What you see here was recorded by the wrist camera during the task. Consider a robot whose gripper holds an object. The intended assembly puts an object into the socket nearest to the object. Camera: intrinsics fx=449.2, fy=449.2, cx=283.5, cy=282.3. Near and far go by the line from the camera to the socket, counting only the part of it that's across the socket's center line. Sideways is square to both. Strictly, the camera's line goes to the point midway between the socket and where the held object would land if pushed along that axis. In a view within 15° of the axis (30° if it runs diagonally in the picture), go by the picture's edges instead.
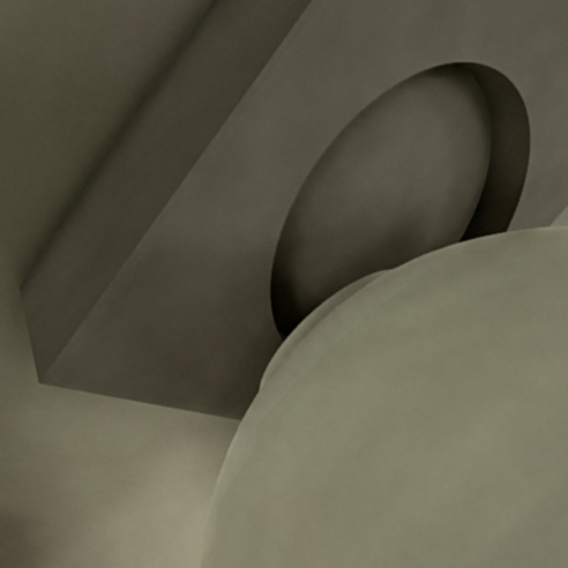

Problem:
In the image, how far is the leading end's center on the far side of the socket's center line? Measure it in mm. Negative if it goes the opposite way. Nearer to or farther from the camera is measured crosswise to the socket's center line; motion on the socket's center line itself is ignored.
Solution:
-2

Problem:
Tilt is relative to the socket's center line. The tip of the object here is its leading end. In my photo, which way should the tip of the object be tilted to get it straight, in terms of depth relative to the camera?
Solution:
Away from the camera

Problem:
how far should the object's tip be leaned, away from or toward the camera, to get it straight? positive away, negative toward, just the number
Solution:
+11°

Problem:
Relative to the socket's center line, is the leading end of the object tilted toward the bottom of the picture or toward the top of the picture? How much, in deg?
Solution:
3 degrees up

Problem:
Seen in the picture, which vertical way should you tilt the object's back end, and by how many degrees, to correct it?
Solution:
Up, 3°

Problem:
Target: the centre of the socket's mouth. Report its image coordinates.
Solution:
[412, 241]

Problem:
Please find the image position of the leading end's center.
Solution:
[339, 345]

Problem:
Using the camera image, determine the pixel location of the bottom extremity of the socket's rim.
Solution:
[308, 363]

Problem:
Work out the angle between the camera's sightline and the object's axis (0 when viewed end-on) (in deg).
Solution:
69

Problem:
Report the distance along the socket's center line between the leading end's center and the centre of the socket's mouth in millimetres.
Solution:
5 mm

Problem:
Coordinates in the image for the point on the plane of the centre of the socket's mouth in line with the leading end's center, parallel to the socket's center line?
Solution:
[327, 332]

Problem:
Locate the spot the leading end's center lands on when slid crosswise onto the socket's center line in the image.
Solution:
[428, 251]

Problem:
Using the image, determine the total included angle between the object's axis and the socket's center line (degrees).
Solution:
11
